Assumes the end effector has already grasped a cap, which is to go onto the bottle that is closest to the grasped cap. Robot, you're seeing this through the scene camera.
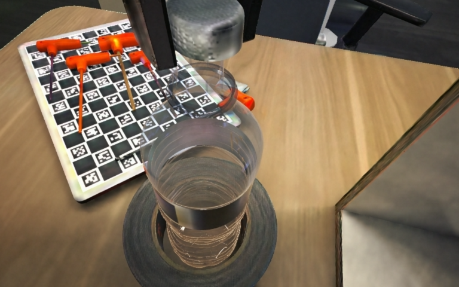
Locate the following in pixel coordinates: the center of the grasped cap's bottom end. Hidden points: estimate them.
(206, 38)

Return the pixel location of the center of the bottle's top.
(197, 64)

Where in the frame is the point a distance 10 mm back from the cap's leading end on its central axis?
(206, 10)

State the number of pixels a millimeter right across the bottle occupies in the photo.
2.6

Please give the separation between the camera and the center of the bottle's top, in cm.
10.5 cm

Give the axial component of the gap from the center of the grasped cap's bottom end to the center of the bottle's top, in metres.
0.0102 m

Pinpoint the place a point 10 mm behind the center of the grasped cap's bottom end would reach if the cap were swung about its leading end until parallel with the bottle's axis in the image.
(205, 10)

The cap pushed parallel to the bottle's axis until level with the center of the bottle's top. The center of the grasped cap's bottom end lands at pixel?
(206, 62)

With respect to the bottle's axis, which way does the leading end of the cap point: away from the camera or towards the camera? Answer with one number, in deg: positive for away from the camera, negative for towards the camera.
+0.9

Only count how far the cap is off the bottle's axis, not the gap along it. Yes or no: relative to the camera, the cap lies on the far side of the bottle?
Yes

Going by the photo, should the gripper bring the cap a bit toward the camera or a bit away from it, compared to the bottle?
A bit toward the camera, 1.4 mm.

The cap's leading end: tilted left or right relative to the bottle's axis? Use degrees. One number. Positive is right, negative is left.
-1.0
